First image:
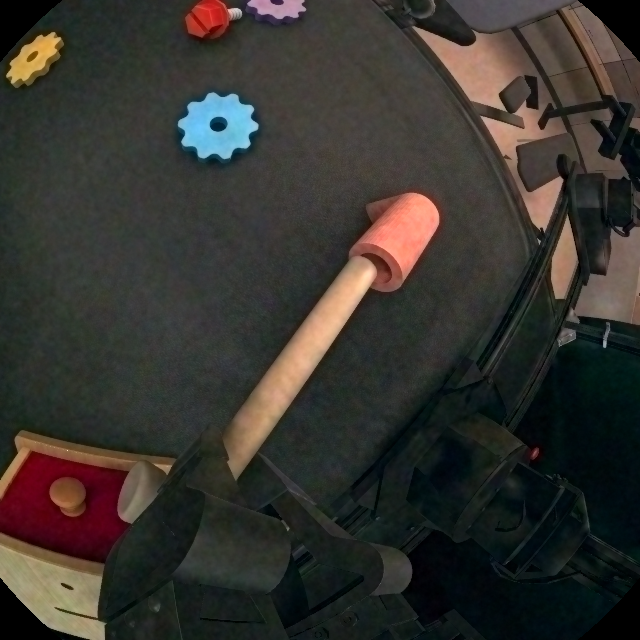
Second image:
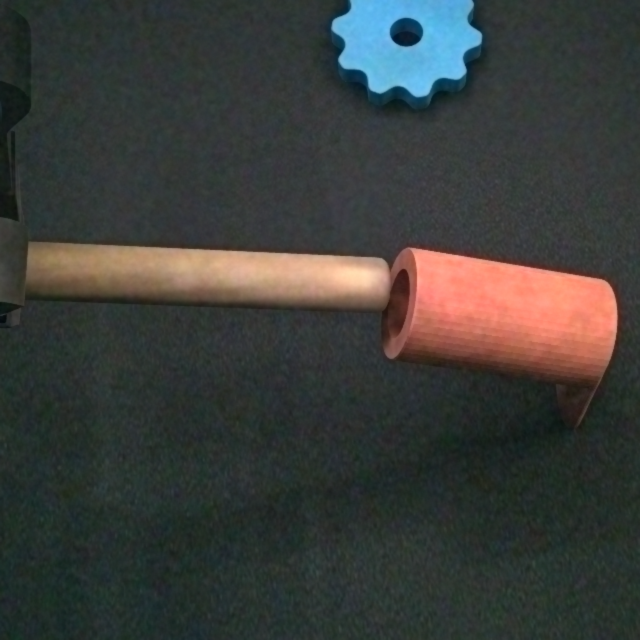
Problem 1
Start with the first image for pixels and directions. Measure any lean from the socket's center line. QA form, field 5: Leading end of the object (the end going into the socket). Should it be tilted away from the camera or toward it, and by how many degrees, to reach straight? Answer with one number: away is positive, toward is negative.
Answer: 5.8°
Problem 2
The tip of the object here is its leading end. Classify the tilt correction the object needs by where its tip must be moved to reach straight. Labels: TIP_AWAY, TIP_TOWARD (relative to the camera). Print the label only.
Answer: TIP_AWAY
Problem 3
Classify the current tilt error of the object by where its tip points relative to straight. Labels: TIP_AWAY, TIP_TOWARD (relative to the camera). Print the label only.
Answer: TIP_TOWARD
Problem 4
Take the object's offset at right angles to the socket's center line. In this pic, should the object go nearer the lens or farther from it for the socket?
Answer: Farther
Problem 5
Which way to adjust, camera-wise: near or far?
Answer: Far.
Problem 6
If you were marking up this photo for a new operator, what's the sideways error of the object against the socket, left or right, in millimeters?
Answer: Left, 5.0 mm
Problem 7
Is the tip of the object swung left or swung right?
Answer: It's swung left.
